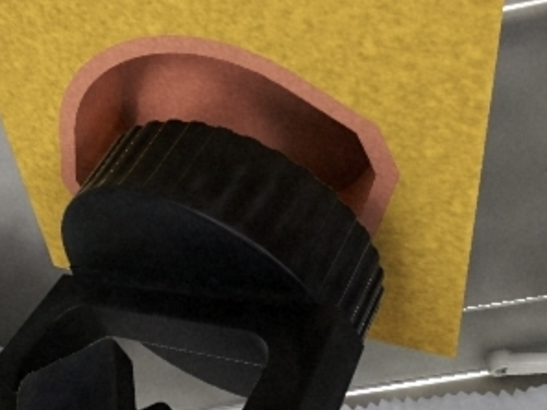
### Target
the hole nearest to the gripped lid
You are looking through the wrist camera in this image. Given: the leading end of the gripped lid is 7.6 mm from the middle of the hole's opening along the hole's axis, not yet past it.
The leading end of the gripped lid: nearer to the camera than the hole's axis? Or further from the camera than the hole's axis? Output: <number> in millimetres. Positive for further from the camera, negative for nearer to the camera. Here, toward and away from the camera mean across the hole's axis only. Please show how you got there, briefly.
Leading end at [233, 233], hole at [207, 178]
Gap along the axis ≈ 7.6 mm
Pushed straight in, it lands at [244, 210]
Its miss has a component of 13.5 px further from the camera
Scale that way ≈ 2.84 px/mm
Offset = 13.5 / 2.84 = 4.8 mm
So: +4.8
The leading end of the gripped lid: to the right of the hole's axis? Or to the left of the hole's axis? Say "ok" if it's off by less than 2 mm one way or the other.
Right
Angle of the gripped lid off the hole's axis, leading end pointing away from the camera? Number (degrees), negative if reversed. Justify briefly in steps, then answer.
Leading end at [233, 233]
30 mm back along its center line: [170, 338]
If it were straight, that would be at [187, 338]
The difference has a component of 9.2 px further from the camera
At about 2.55 px/mm, that's 9.2 / 2.55 = 3.6 mm
Its tail end leans asin(3.6 / 30) = 7° that way, so its leading end points nearer to the camera
So: -7
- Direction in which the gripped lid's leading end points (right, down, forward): [0.51, -0.65, 0.57]
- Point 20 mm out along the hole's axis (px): [176, 239]
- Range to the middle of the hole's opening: 17.4 cm
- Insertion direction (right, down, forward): [0.40, -0.62, 0.68]
